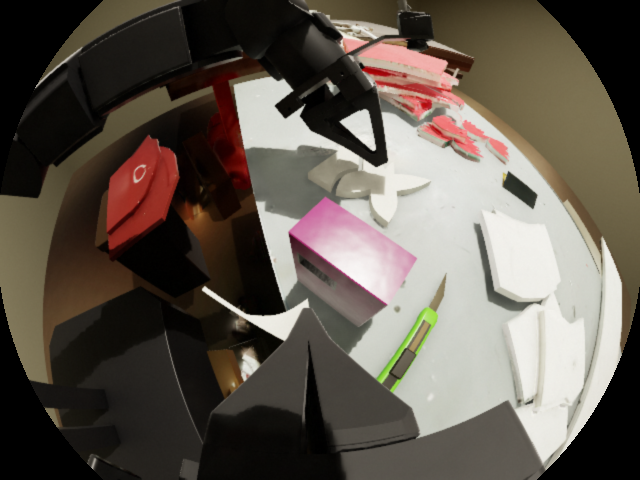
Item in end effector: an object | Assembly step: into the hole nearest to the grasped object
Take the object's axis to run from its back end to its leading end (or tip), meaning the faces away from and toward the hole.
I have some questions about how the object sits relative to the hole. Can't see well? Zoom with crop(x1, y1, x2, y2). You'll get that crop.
crop(260, 210, 370, 320)
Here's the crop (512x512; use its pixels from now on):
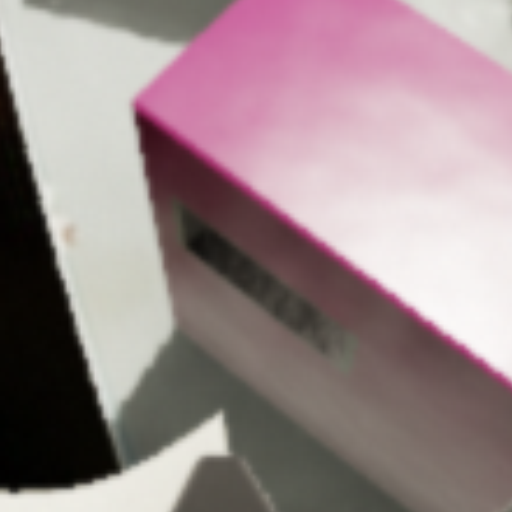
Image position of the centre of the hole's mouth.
[261, 287]
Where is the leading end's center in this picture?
[222, 420]
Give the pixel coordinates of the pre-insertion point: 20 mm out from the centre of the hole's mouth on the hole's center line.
[152, 407]
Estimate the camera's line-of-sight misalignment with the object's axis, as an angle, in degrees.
78°
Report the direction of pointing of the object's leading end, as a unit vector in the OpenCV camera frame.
[0.43, -0.77, 0.46]
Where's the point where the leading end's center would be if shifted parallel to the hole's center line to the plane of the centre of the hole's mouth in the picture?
[303, 328]
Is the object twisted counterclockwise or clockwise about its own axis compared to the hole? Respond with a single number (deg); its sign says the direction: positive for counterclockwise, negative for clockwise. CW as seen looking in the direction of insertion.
-3
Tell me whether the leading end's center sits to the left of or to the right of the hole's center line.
Right
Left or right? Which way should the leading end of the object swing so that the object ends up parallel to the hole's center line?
Right
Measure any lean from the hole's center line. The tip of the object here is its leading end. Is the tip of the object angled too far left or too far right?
Too far left
